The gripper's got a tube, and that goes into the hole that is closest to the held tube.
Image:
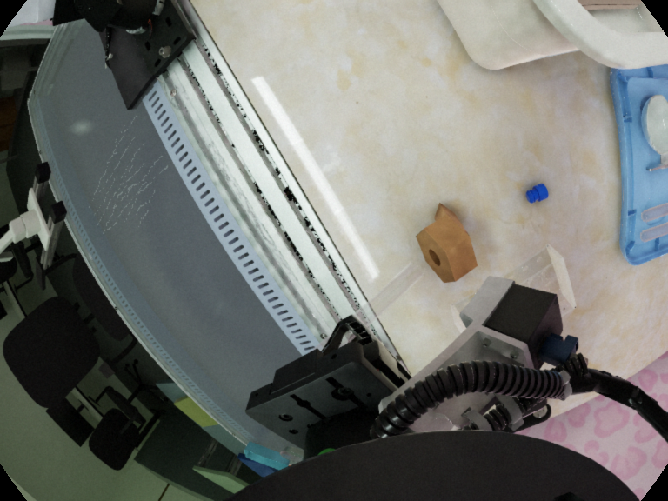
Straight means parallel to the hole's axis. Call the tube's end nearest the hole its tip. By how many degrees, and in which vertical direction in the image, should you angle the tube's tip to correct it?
11° down
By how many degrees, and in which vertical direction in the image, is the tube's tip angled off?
11° up
